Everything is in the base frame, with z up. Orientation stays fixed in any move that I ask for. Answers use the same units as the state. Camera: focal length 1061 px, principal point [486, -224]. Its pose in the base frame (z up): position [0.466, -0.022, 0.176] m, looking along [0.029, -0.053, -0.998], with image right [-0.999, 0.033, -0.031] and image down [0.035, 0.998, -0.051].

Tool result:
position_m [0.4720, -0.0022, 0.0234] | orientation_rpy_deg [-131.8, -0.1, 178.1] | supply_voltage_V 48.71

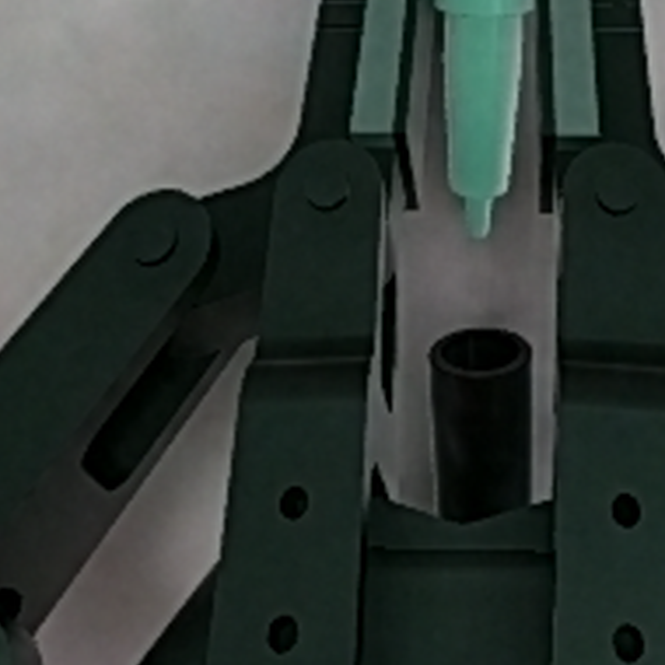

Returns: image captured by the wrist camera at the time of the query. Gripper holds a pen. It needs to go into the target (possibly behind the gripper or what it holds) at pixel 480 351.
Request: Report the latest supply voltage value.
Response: 48.71 V
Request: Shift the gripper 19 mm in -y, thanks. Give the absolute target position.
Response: [0.4720, -0.0212, 0.0234]
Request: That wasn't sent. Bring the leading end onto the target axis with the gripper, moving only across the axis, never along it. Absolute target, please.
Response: [0.4718, -0.0022, 0.0251]
